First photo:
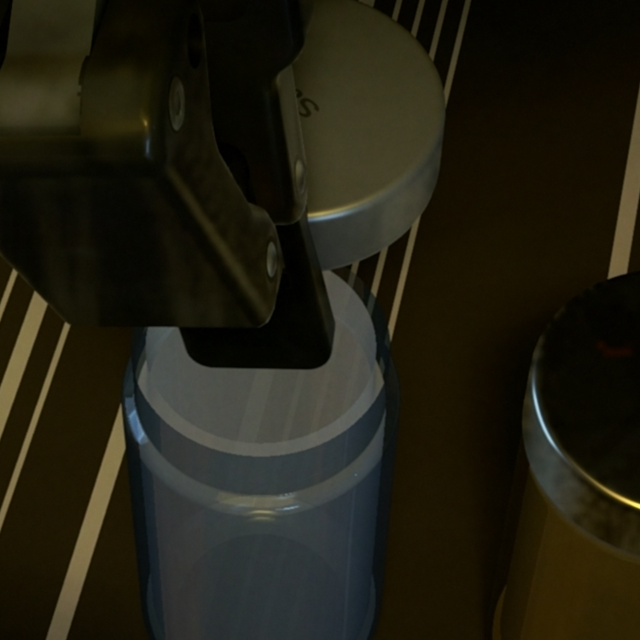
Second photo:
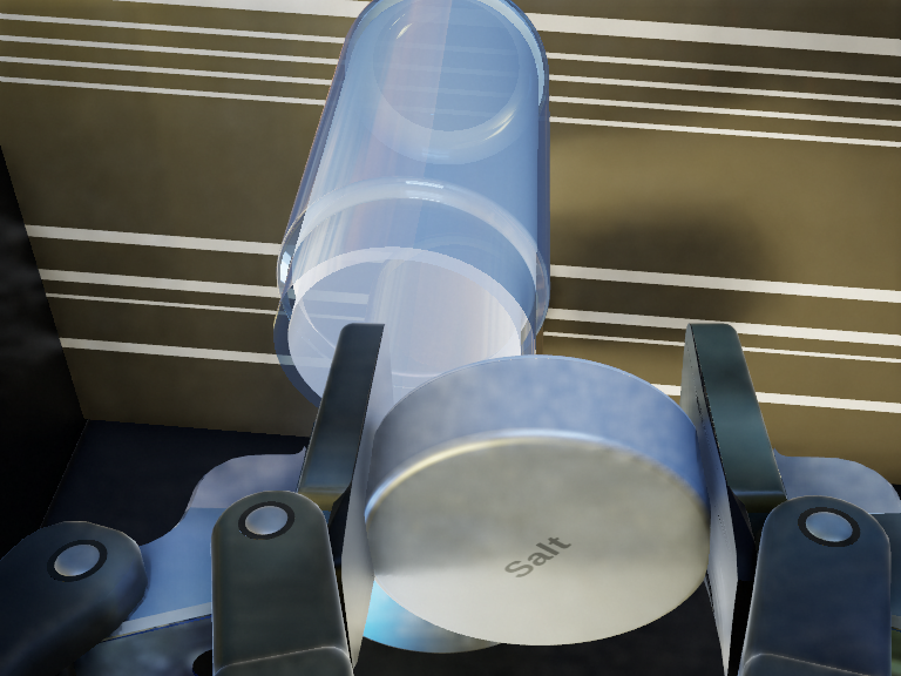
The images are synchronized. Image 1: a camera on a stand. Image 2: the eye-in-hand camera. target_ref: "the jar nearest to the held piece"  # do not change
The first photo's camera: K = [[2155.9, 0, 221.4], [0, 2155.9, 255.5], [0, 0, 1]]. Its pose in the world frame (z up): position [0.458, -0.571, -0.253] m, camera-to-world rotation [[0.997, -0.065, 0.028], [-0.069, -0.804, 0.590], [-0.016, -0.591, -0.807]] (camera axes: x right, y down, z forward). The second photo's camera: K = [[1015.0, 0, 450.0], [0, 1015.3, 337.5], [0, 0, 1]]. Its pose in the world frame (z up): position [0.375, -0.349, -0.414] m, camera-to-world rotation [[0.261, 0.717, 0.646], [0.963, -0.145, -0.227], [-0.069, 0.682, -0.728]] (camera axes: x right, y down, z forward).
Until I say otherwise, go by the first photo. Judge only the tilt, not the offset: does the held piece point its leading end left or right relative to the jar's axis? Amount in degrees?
0 deg
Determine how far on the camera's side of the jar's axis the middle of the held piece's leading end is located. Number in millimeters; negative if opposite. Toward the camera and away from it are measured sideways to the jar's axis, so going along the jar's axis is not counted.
-19.3
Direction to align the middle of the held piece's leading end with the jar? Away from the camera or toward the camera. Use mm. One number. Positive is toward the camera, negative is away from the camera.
19.3
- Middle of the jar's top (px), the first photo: (260, 385)
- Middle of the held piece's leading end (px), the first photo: (288, 155)
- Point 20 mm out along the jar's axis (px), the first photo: (260, 311)
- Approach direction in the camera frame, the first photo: [0.02, 0.59, 0.81]
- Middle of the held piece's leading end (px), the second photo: (534, 472)
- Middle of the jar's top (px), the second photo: (411, 300)
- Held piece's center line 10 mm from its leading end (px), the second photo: (535, 534)
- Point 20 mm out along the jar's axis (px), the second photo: (397, 392)
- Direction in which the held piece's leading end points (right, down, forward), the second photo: [0.05, -0.68, 0.73]
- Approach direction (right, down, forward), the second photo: [0.07, -0.68, 0.73]
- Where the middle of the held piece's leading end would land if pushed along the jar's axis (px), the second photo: (536, 309)
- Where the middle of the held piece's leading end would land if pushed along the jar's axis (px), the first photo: (287, 284)
